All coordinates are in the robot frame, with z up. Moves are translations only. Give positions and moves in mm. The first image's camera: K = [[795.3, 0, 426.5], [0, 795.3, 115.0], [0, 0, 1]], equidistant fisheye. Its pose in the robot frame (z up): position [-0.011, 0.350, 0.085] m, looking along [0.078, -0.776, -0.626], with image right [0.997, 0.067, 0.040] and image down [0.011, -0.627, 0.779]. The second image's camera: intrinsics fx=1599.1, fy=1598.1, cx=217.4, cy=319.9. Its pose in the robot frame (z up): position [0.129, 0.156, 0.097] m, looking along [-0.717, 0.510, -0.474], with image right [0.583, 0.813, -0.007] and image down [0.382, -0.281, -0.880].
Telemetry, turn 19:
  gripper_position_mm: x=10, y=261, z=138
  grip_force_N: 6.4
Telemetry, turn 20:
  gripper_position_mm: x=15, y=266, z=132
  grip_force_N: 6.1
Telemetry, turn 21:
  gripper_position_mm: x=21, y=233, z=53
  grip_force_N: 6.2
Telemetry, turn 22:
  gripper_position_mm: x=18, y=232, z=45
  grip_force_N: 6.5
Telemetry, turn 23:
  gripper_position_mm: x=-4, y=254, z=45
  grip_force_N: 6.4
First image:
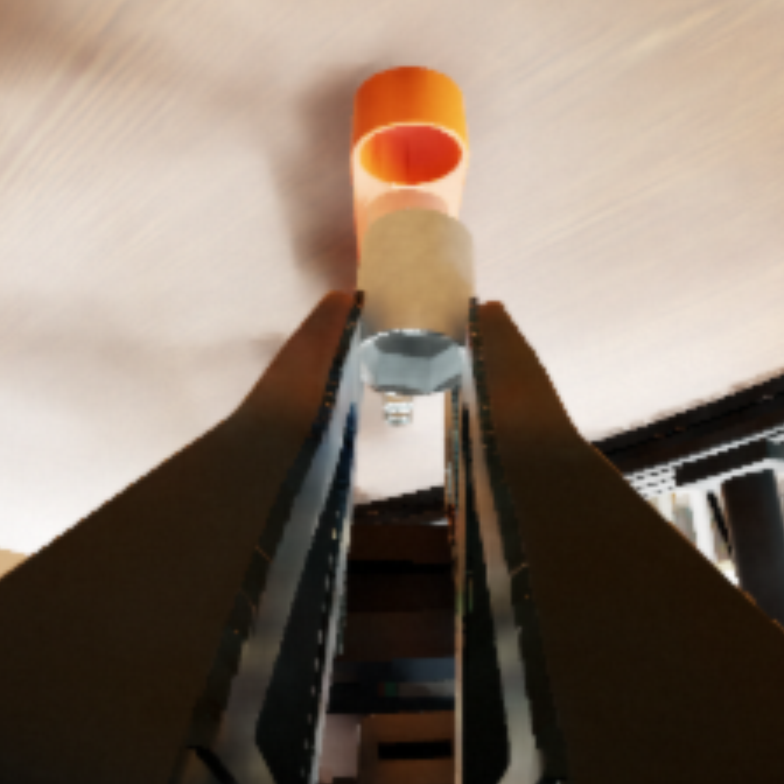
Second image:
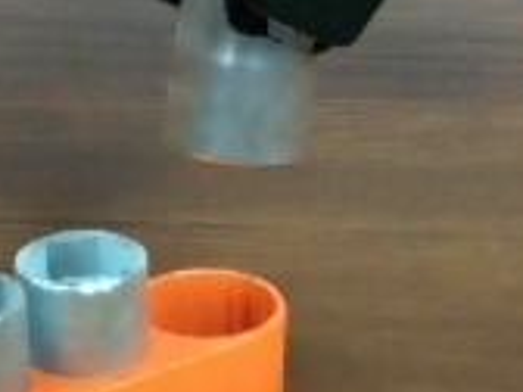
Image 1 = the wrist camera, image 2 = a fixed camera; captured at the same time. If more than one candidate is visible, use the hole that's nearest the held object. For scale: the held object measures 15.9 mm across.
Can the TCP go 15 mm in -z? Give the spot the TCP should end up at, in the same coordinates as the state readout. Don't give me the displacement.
x=-4, y=254, z=30
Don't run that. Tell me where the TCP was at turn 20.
x=15, y=266, z=132
